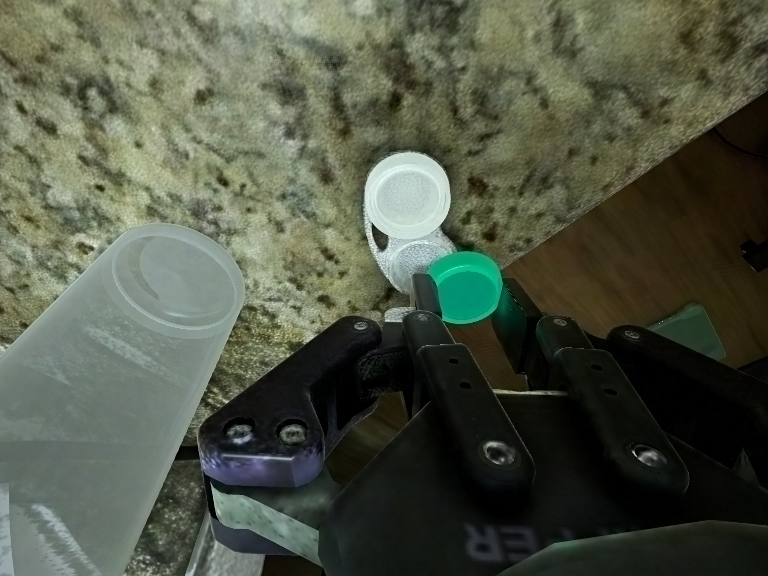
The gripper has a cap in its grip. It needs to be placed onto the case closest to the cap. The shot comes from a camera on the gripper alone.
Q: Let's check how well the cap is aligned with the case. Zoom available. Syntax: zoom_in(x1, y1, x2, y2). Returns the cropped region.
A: zoom_in(340, 170, 560, 390)
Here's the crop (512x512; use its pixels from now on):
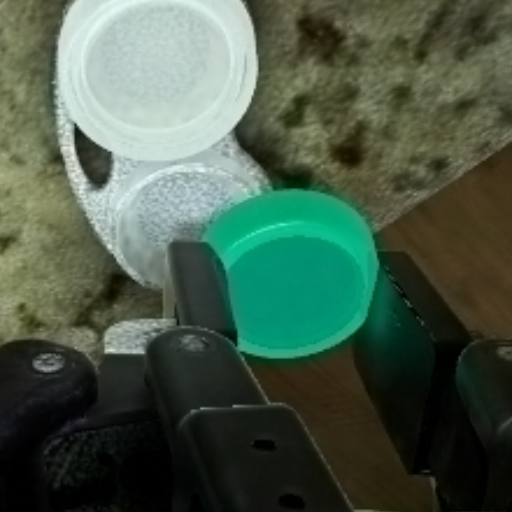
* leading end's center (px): (283, 263)
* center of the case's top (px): (187, 233)
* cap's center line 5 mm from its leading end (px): (287, 281)
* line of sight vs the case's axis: 36 deg
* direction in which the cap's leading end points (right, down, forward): [0.00, -0.62, 0.79]
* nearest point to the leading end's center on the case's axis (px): (189, 249)
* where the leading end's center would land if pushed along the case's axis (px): (279, 247)
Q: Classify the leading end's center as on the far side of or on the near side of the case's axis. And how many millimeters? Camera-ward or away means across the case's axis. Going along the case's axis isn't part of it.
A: far side, 6.5 mm
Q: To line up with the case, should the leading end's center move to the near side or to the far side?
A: near side
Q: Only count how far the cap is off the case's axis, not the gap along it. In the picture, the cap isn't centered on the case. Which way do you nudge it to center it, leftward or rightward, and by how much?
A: Leftward, 15.4 mm
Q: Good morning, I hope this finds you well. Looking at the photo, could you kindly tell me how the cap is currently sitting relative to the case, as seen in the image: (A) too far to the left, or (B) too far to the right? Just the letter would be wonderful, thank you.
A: B
